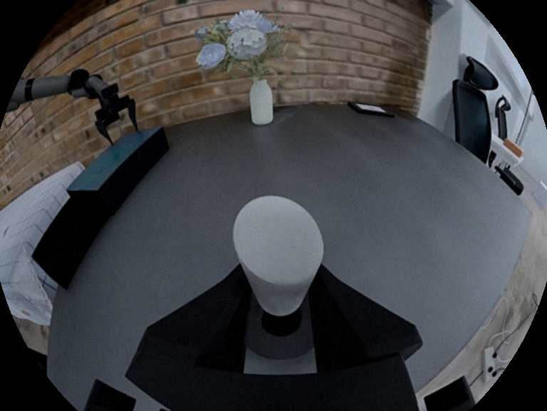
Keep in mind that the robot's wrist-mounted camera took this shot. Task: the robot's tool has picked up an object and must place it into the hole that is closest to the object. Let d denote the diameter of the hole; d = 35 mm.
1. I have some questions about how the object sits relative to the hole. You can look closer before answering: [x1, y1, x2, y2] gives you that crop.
[160, 150, 410, 400]
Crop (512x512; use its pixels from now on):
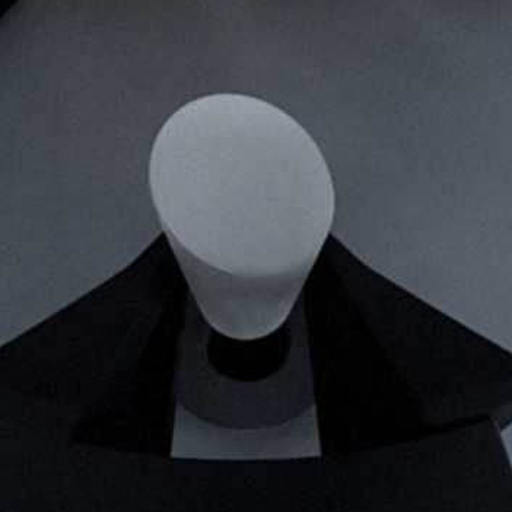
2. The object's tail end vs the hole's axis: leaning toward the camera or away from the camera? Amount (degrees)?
Toward, 6°
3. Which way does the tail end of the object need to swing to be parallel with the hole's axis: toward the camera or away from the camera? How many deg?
Away, 6°
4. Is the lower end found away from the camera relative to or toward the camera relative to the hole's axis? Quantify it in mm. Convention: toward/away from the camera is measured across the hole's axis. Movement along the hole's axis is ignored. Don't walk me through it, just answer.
Away, 12 mm
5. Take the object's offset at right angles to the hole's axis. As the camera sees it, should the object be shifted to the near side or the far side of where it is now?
the near side
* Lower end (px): (245, 294)
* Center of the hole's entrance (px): (246, 338)
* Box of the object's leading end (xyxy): [198, 252, 292, 339]
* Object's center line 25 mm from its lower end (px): (245, 275)
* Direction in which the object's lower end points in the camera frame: [0.03, 0.64, 0.77]
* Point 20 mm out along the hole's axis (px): (246, 325)
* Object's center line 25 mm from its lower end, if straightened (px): (245, 267)
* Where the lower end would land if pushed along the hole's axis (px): (245, 310)
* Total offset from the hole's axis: 12 mm
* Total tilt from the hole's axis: 6°
